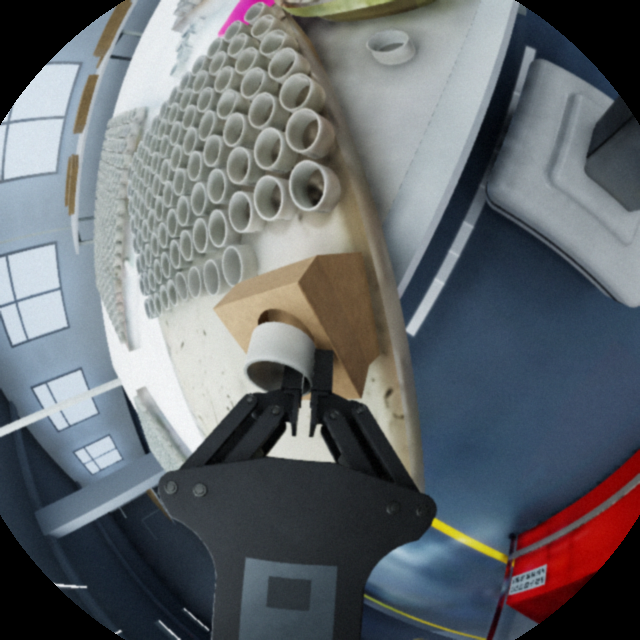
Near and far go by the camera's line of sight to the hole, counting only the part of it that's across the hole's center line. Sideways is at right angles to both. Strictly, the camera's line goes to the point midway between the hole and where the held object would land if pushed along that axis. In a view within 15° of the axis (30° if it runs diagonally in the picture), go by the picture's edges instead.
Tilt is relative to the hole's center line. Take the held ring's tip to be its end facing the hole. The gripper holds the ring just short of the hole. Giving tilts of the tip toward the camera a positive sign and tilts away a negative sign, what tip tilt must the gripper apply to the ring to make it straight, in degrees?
-3°

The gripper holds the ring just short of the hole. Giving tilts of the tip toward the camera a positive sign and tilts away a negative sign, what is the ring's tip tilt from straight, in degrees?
+3°

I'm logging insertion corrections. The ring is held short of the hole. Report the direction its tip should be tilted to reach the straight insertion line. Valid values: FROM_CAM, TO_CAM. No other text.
FROM_CAM

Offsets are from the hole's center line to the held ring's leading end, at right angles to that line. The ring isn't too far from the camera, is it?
No, it isn't.

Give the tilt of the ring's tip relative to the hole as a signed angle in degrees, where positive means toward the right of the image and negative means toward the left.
-16°

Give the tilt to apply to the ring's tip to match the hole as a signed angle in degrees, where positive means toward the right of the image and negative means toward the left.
+16°
